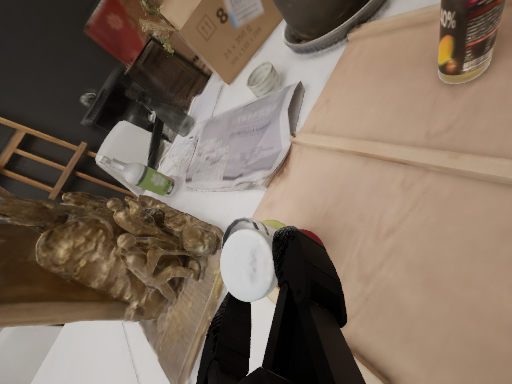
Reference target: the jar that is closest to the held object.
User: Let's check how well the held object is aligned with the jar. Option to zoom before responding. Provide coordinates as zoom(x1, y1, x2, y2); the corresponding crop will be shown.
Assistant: zoom(170, 150, 360, 340)
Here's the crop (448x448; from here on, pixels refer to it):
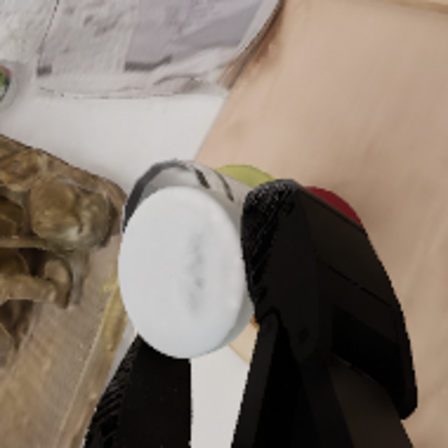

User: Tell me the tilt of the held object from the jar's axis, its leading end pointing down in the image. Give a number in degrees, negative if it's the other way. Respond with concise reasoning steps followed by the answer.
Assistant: Leading end at (192,265)
10 mm back along its center line: (175,268)
If it were straight, that would be at (175,262)
The difference has a component of 5.5 px down in the image
At about 2.92 px/mm, that's 5.5 / 2.92 = 1.9 mm
Its back end leans asin(1.9 / 10) = 11° that way, so its leading end points up in the image
So: -11

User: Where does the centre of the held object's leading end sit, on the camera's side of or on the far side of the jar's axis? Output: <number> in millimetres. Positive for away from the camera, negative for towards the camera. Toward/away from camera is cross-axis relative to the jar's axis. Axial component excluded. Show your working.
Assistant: Leading end at (192,265), jar at (160,212)
Gap along the axis ≈ 19.0 mm
Pushed straight on, it lands at (221,271)
Its miss has a component of 73.0 px towards the camera
Scale that way ≈ 1.75 px/mm
Offset = 73.0 / 1.75 = 41.7 mm
So: -41.7

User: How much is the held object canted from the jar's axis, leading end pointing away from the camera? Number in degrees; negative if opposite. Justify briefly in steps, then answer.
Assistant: Leading end at (192,265)
10 mm back along its center line: (175,268)
If it were straight, that would be at (175,262)
The difference has a component of 1.0 px towards the camera
At about 2.11 px/mm, that's 1.0 / 2.11 = 0.5 mm
Its back end leans asin(0.5 / 10) = 3° that way, so its leading end points away from the camera
So: 3

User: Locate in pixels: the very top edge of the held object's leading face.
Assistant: (203,186)

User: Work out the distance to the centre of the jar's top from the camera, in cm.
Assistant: 23.4 cm
